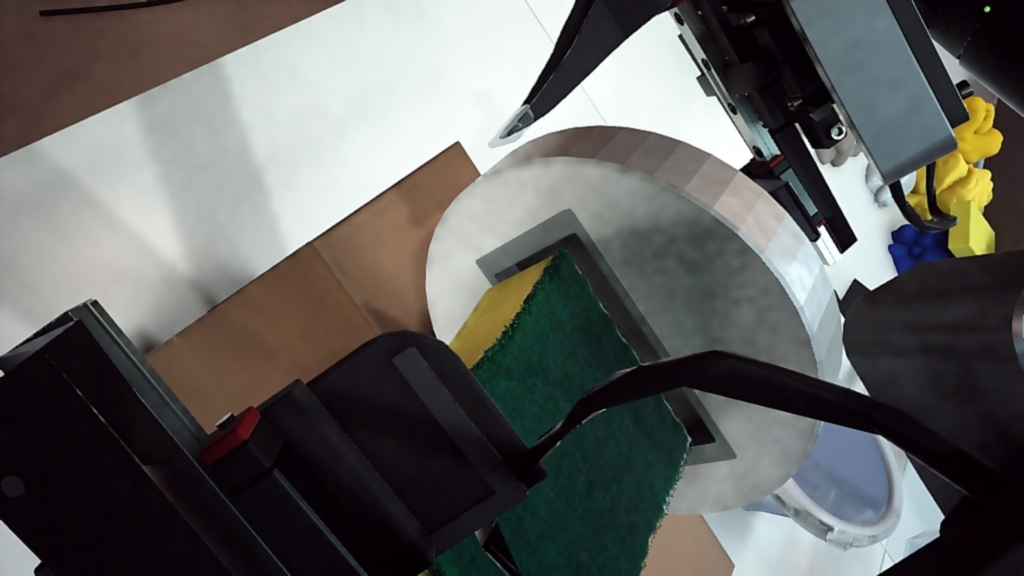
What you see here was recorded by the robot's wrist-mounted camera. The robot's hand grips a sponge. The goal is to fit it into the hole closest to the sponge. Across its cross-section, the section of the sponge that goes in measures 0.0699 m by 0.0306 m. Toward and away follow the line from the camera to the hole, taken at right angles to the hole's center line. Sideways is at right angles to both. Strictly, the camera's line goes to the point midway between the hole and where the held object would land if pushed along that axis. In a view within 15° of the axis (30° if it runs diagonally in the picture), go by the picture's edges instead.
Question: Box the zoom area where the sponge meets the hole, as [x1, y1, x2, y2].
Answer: [250, 26, 800, 576]
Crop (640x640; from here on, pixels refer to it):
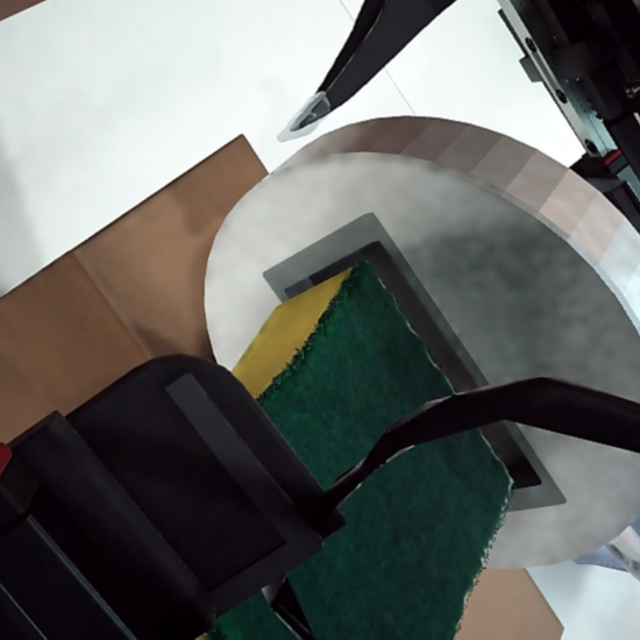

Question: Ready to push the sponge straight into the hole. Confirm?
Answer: No. Tilt the sponge's tail end 4° left and 9° farther from the camera, pivoting on its leading end. Then guide it straight in.

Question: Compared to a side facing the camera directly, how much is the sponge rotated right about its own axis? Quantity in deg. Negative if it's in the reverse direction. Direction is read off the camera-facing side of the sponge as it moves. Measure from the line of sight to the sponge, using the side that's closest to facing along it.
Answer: 31
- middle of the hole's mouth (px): [409, 383]
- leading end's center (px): [397, 389]
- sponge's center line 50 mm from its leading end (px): [323, 514]
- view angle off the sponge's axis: 37°
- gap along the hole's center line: 5 mm
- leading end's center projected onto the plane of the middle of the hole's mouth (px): [405, 377]
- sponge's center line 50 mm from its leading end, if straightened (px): [298, 524]
